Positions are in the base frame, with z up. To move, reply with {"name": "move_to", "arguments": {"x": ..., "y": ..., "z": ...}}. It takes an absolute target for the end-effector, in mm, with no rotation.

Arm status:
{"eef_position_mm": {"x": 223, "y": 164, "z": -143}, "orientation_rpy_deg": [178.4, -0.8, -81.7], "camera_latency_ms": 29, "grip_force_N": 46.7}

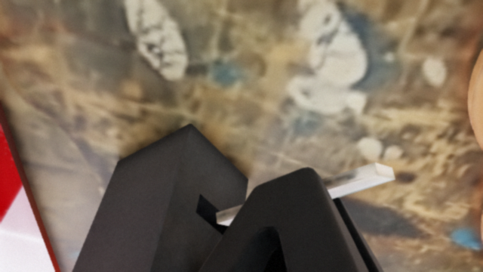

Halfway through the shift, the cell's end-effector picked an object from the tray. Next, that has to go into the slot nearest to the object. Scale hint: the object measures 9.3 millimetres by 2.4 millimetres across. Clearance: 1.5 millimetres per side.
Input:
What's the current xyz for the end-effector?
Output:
{"x": 223, "y": 164, "z": -143}
